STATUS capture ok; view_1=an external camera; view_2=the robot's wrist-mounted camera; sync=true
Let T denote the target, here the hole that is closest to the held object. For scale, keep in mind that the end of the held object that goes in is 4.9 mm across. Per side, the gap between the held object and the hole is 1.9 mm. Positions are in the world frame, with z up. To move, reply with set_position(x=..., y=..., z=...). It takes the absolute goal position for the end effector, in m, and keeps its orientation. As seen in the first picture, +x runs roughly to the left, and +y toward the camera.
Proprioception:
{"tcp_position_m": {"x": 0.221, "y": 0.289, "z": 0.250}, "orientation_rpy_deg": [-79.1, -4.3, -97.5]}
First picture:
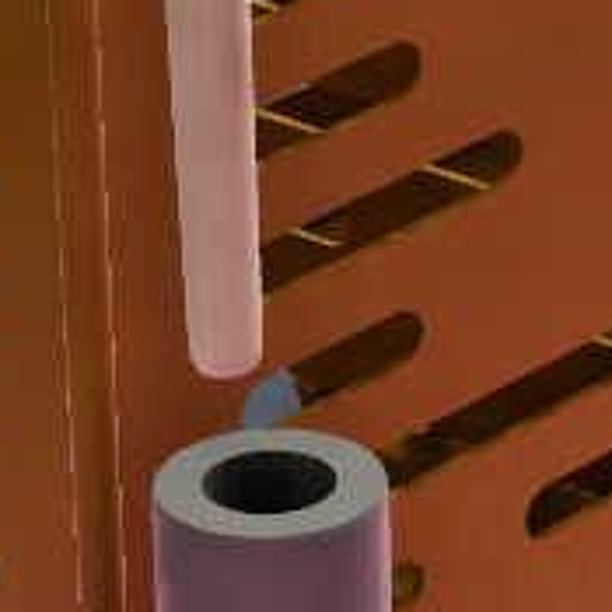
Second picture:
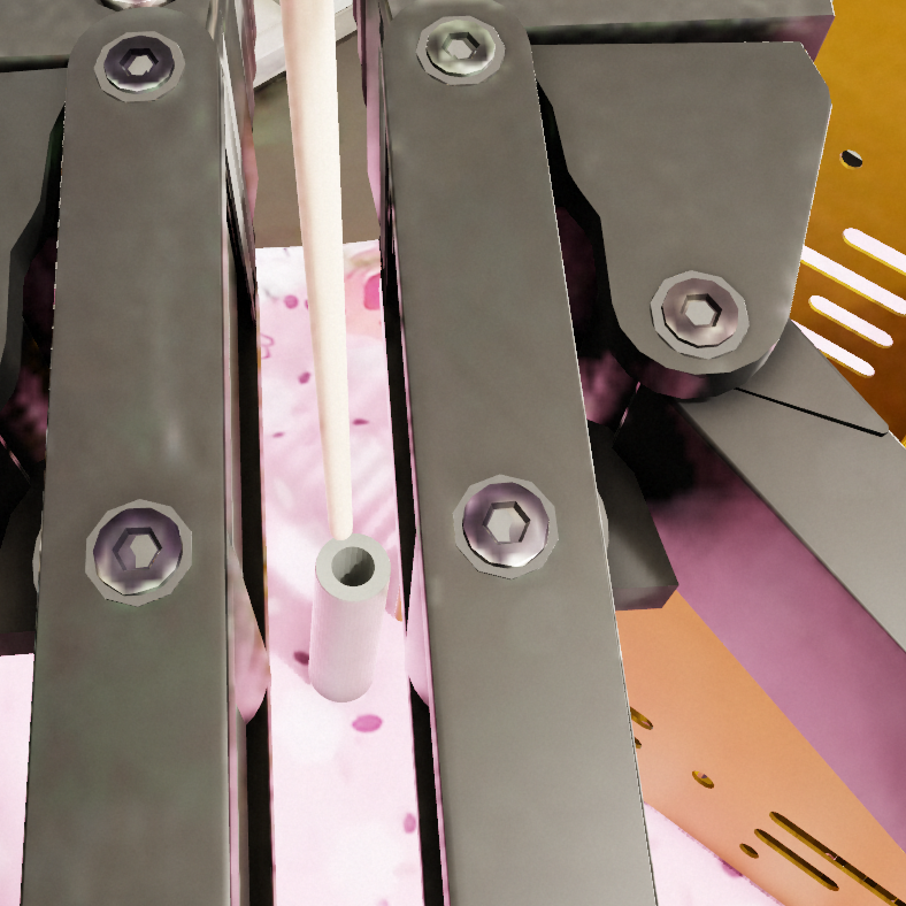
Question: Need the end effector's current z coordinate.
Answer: 0.250 m

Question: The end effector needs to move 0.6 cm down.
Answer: set_position(x=0.221, y=0.289, z=0.244)
